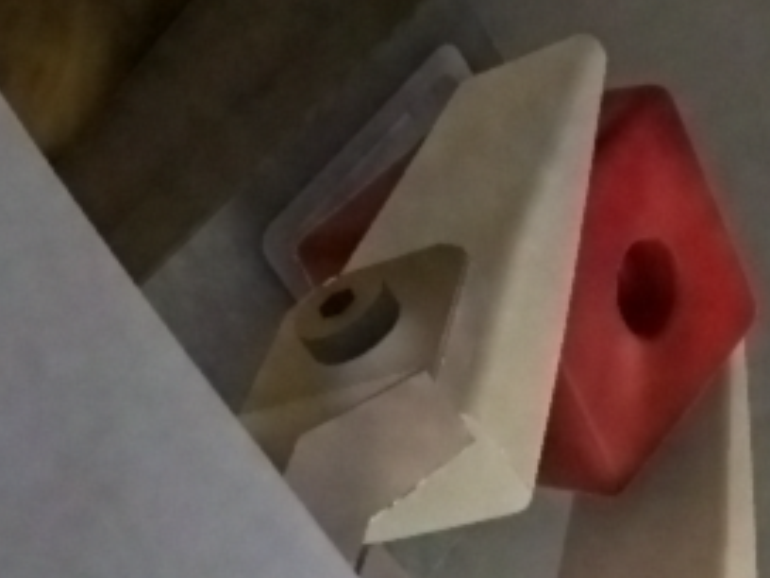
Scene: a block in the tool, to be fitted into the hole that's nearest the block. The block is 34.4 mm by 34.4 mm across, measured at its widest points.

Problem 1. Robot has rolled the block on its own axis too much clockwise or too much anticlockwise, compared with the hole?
clockwise
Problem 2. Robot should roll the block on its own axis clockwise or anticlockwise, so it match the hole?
anticlockwise
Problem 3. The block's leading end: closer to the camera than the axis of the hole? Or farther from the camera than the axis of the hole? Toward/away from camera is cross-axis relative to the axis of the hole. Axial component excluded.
closer
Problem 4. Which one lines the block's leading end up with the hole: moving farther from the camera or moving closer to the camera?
farther
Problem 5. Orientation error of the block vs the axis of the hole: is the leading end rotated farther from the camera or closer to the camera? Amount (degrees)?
0°
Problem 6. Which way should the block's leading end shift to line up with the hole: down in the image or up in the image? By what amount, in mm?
up, 3.6 mm
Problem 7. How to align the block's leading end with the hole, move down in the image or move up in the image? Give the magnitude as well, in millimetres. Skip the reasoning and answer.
up, 3.6 mm
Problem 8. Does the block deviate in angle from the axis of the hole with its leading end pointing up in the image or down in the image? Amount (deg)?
0°
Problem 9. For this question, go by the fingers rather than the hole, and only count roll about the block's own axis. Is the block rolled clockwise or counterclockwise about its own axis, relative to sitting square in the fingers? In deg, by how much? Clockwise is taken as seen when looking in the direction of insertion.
clockwise, 8°
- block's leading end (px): [432, 282]
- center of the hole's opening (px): [439, 256]
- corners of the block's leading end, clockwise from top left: [282, 245], [459, 100], [557, 310], [404, 469]
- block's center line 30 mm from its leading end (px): [619, 287]
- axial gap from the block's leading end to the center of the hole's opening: 14.3 mm
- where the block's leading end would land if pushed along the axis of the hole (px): [359, 279]
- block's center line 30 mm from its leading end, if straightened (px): [617, 287]
